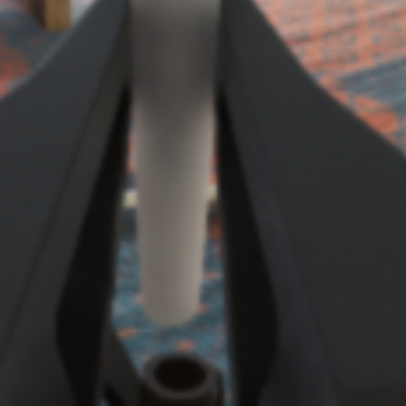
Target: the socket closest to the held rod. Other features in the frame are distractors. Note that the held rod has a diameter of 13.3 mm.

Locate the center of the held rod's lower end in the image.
[170, 302]

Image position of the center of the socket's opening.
[179, 374]

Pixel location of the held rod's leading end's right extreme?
[198, 303]

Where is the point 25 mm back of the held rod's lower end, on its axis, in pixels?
[171, 257]

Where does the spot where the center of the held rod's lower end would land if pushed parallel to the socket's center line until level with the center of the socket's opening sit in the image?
[166, 382]

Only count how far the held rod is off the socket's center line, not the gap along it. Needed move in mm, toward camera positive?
-3.5 mm

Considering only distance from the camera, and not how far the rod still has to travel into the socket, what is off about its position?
It is too close to the camera

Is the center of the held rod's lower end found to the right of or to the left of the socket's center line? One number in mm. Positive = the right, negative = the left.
-3.4

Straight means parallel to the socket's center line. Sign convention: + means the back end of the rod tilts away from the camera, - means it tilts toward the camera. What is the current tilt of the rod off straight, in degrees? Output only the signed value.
-24

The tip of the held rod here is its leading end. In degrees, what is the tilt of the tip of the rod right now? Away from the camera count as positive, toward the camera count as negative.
+24°
